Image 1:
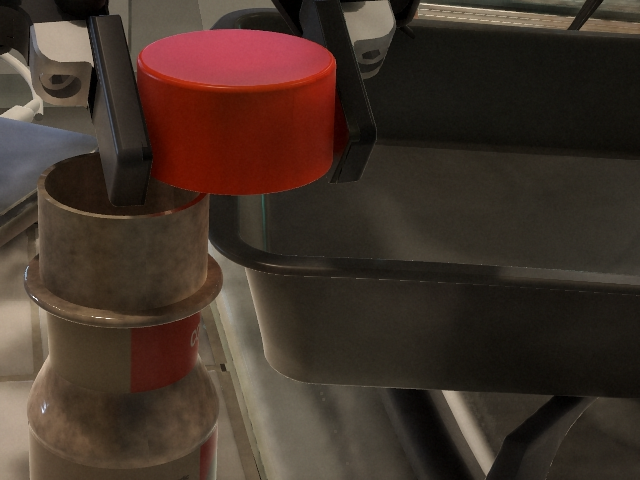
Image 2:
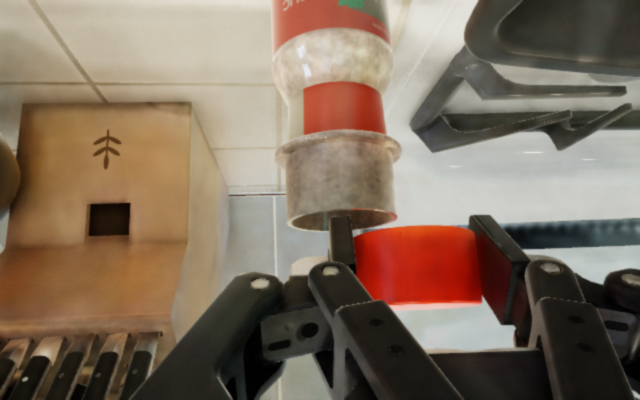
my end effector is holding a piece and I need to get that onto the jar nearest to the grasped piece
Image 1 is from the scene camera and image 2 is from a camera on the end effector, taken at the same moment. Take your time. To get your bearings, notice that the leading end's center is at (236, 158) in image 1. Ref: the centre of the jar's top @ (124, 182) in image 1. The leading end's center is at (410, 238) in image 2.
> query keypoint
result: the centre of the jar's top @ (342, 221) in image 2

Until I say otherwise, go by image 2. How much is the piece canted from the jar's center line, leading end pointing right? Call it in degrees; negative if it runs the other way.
1
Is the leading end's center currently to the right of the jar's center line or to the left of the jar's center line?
Right
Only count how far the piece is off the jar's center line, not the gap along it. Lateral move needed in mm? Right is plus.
-23.0 mm
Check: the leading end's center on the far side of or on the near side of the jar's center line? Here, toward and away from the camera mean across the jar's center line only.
Far side
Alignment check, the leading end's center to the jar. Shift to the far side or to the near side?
Near side
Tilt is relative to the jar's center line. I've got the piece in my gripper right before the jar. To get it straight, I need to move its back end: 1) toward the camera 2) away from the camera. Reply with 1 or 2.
2
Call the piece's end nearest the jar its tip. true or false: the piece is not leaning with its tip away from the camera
false
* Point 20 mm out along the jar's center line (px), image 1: (124, 97)
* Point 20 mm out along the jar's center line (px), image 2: (345, 280)
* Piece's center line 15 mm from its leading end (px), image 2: (414, 281)
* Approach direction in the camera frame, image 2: [-0.05, -0.97, 0.25]
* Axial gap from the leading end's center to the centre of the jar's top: 6.1 mm
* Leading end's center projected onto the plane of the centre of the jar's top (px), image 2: (409, 221)
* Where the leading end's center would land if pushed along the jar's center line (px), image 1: (235, 184)
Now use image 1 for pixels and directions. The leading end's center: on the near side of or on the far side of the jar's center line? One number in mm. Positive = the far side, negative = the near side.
0.6
